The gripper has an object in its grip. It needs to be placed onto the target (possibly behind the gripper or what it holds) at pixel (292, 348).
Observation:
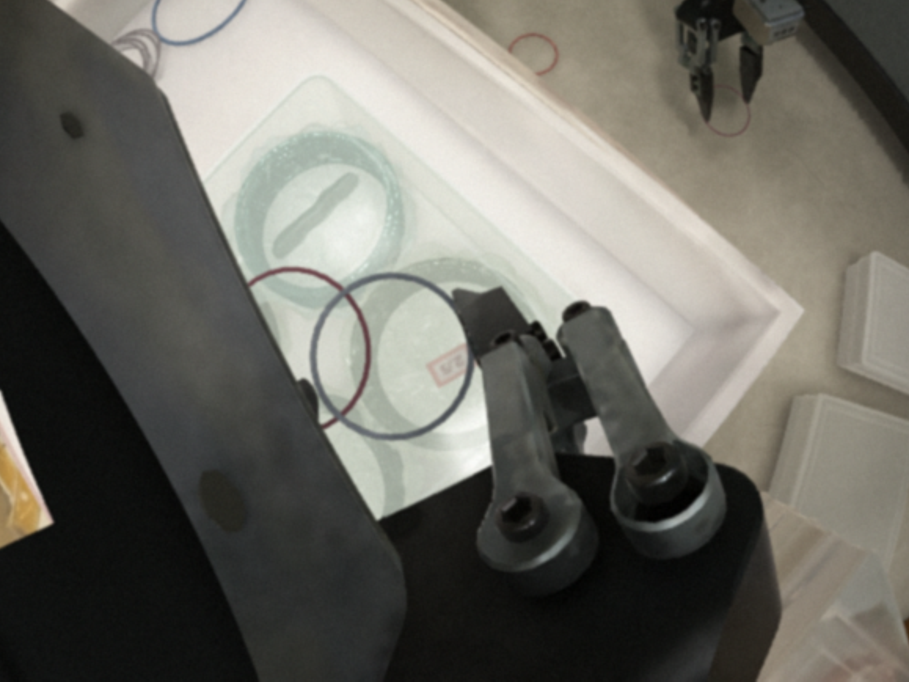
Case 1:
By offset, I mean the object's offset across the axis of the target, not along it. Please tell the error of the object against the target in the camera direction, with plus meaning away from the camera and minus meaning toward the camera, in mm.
-33 mm
